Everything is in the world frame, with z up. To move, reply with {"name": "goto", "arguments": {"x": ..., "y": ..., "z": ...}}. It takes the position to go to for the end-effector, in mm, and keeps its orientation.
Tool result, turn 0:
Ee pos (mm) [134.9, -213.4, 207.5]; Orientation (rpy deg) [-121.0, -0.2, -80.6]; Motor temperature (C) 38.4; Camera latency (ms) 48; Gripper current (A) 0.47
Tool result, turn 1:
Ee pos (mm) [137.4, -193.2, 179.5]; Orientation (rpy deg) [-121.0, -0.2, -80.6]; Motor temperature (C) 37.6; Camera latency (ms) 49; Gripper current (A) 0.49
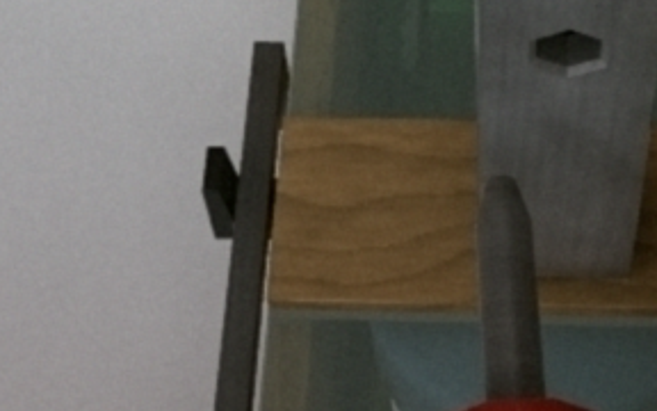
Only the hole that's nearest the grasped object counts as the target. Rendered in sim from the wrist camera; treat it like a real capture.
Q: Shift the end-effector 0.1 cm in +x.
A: {"name": "goto", "arguments": {"x": 138.4, "y": -193.2, "z": 179.5}}
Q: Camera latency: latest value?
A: 49 ms
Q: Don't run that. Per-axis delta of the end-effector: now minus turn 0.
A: [2.5, 20.2, -28.0]
